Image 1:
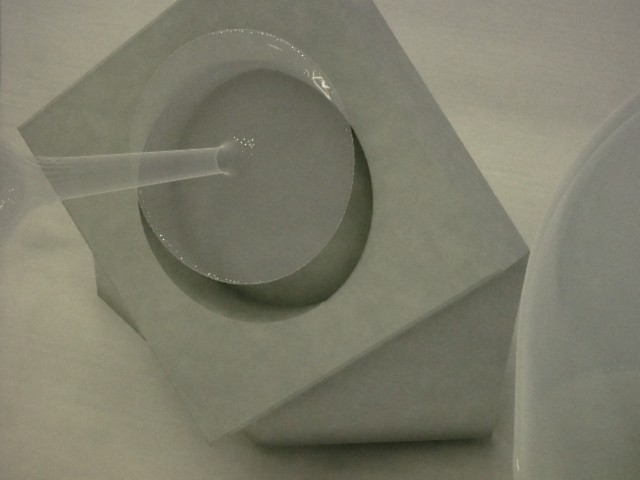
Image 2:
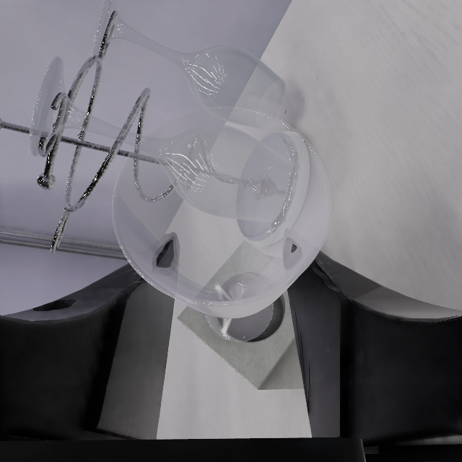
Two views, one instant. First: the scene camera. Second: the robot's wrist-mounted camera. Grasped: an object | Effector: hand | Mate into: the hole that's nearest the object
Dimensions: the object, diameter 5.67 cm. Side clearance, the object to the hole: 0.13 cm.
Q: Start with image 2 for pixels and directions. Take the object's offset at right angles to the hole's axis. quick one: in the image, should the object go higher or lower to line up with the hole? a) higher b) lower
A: a
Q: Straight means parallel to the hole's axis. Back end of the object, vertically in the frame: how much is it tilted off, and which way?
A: 5°, down
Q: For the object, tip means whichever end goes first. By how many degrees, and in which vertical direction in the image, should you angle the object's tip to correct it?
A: 5° down
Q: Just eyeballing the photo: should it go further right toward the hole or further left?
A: It should go further right.
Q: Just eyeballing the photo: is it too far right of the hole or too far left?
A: It's too far left.
